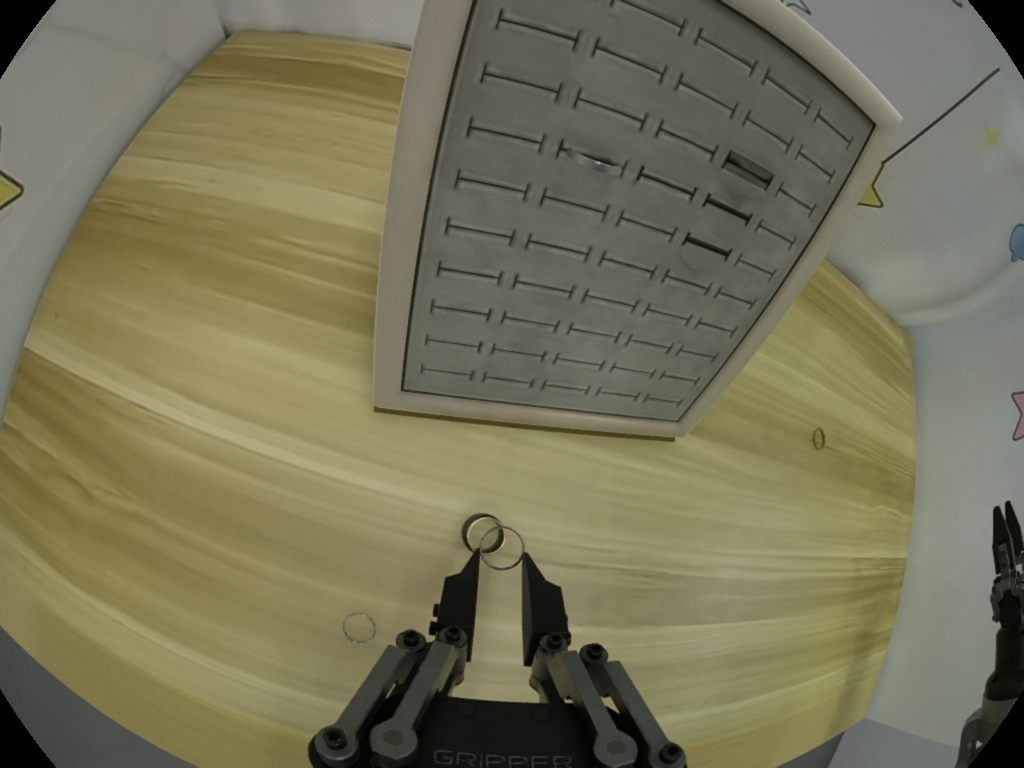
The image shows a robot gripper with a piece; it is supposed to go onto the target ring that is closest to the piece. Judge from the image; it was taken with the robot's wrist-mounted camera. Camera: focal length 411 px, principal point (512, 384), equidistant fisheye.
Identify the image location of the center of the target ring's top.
(487, 536)
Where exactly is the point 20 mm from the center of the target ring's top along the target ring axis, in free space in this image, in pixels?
(496, 543)
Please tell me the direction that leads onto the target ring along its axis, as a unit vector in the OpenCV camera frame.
[-0.28, 0.20, 0.94]
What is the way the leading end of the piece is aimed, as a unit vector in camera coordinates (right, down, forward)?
[-0.07, 0.30, 0.95]
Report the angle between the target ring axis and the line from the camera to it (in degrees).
16 deg
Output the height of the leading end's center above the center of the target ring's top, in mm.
32.0 mm
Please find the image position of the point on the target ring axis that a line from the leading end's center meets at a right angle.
(502, 547)
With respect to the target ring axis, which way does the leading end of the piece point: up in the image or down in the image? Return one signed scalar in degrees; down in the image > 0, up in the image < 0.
6
